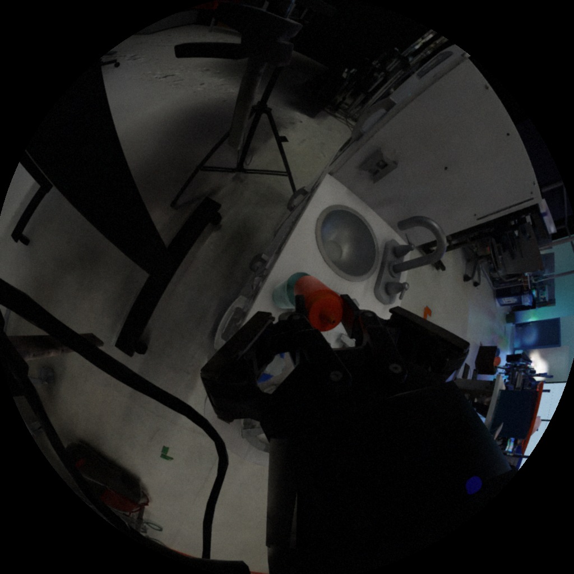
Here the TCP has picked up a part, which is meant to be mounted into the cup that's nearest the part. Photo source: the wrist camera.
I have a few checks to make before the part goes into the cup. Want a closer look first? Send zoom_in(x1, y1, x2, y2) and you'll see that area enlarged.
zoom_in(250, 210, 400, 360)
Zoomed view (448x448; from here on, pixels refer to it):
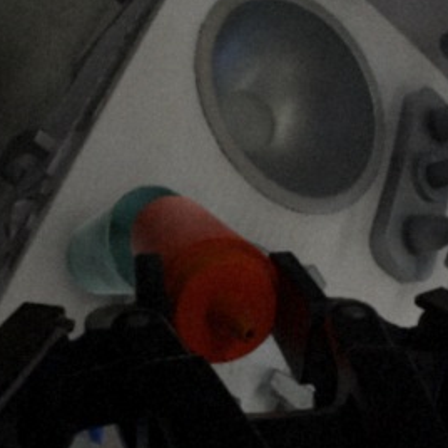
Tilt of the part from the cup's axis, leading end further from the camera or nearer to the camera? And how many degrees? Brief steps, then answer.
Leading end at (172, 237)
50 mm back along its center line: (196, 270)
If it were straight, that would be at (243, 216)
The difference has a component of 50.7 px nearer to the camera
At about 2.58 px/mm, that's 50.7 / 2.58 = 19.7 mm
Its tail end leans asin(19.7 / 50) = 23° that way, so its leading end points further from the camera
Answer: Further, 23°
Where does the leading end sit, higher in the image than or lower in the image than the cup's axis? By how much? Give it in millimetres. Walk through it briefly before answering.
Leading end at (172, 237), cup at (157, 239)
Gap along the axis ≈ 16.3 mm
Pushed straight in, it lands at (154, 243)
Its miss has a component of 2.6 px toward the bottom of the picture
Scale that way ≈ 2.37 px/mm
Offset = 2.6 / 2.37 = 1.1 mm
Answer: Lower, 1.1 mm
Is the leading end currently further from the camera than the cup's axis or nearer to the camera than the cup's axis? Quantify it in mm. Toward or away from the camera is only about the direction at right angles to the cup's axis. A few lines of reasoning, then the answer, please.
Leading end at (172, 237), cup at (157, 239)
Gap along the axis ≈ 16.3 mm
Pushed straight in, it lands at (154, 243)
Its miss has a component of 4.2 px nearer to the camera
Scale that way ≈ 2.1 px/mm
Offset = 4.2 / 2.1 = 2.0 mm
Answer: Nearer, 2.0 mm
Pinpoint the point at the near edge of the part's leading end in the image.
(130, 245)
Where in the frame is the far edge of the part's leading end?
(213, 229)
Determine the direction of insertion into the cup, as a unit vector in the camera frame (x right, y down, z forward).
[-0.38, 0.15, 0.91]
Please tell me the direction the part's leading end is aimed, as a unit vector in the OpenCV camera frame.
[-0.06, -0.19, 0.98]
